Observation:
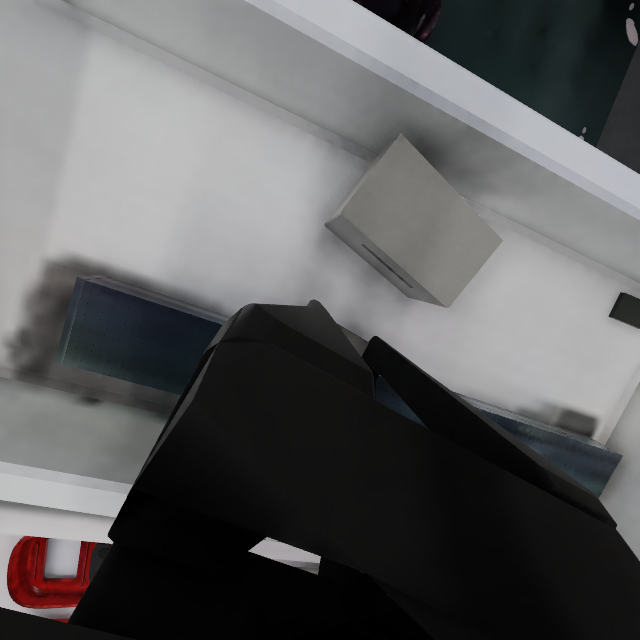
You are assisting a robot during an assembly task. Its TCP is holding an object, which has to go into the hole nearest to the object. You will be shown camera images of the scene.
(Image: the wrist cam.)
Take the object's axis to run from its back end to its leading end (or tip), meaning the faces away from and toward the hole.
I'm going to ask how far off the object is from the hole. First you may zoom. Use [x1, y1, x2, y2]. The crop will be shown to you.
[260, 240, 450, 430]
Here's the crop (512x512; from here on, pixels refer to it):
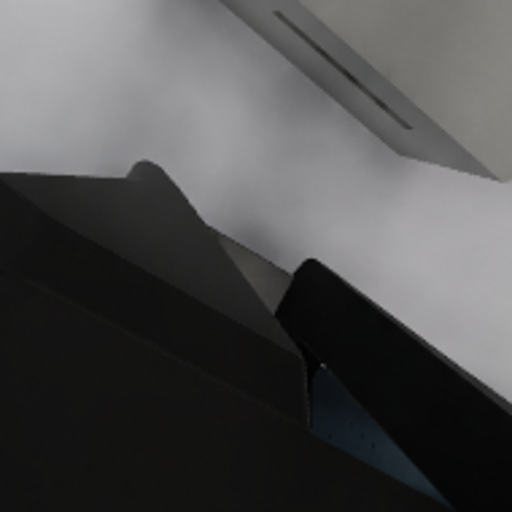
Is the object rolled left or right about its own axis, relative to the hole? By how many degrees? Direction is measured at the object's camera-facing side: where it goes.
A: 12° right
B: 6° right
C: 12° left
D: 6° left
C
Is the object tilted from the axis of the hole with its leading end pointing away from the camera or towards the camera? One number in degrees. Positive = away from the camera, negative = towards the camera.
7
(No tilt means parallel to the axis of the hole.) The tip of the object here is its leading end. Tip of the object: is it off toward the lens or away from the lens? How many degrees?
Away from the lens, 7°
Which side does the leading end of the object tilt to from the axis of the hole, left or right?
Left
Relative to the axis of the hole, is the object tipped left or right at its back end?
Right
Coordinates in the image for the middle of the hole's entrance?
[344, 72]
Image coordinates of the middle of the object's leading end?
[217, 231]
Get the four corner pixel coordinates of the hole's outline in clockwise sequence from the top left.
[271, 12], [278, 10], [415, 130], [404, 128]
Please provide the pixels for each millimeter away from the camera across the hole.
1.5
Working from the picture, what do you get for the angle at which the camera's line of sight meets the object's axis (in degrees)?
85°
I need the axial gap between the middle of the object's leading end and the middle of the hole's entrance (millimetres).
31.4 mm
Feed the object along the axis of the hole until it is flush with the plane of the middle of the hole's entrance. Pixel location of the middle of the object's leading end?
[345, 68]
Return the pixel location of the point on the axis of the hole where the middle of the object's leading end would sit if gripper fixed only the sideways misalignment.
[219, 232]
